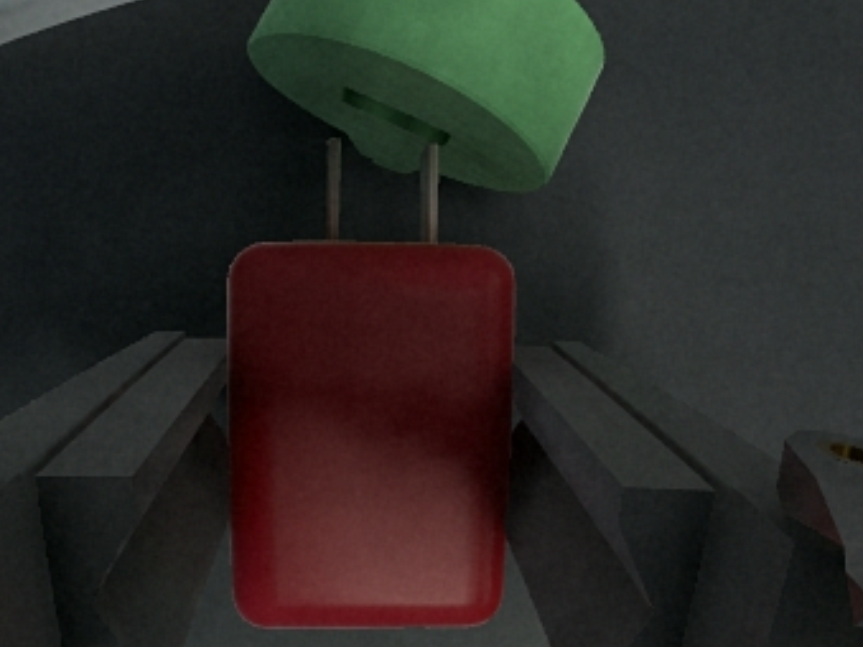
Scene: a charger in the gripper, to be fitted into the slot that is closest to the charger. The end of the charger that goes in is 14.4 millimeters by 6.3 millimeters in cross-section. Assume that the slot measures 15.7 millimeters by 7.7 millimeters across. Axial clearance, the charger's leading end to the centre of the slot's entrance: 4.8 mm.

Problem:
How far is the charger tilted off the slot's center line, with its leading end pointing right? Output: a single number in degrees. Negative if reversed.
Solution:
-24
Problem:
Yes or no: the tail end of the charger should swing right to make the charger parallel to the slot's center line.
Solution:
no
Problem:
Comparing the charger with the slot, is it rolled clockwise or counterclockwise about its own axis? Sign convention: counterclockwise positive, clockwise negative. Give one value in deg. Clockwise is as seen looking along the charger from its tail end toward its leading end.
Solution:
-1
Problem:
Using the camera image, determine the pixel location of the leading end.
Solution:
(381, 143)
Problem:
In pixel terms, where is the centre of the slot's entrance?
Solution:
(395, 117)
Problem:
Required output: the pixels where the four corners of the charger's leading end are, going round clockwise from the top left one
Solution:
(327, 136), (439, 139), (432, 150), (326, 147)
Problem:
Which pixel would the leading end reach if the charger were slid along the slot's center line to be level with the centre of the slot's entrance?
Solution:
(397, 112)
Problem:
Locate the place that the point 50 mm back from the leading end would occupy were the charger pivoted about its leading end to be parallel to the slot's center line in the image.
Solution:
(224, 481)
